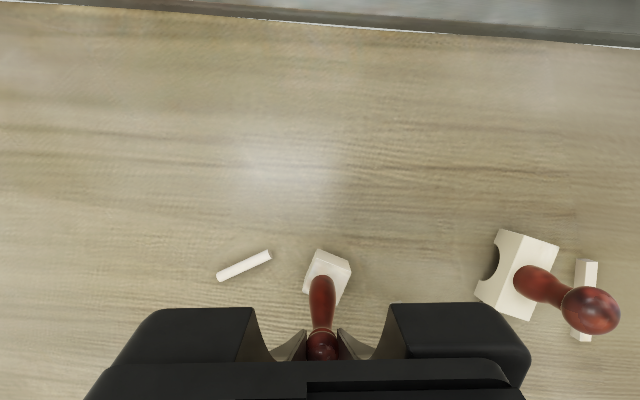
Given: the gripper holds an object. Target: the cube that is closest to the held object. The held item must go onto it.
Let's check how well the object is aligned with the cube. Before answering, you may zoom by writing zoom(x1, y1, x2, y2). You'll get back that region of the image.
zoom(240, 230, 370, 360)
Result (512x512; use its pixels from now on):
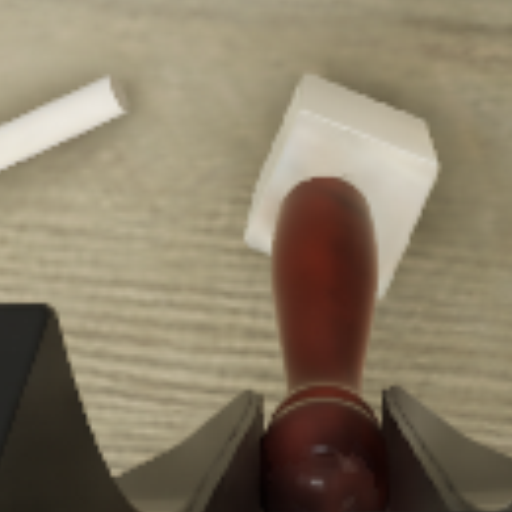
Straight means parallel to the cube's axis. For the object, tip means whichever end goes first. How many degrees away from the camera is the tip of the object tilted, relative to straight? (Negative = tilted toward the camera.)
-9°
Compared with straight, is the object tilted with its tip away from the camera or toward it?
It's tilted with its tip toward the camera.
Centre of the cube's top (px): (341, 207)
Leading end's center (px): (324, 216)
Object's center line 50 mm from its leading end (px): (326, 403)
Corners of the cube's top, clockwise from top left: (300, 109), (442, 167), (382, 303), (242, 246)
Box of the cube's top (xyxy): [242, 109, 442, 303]
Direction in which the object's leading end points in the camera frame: [0.00, -0.23, 0.97]
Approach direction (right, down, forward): [0.00, -0.08, 1.00]
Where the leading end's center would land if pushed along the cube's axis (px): (324, 210)
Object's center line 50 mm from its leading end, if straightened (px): (326, 354)
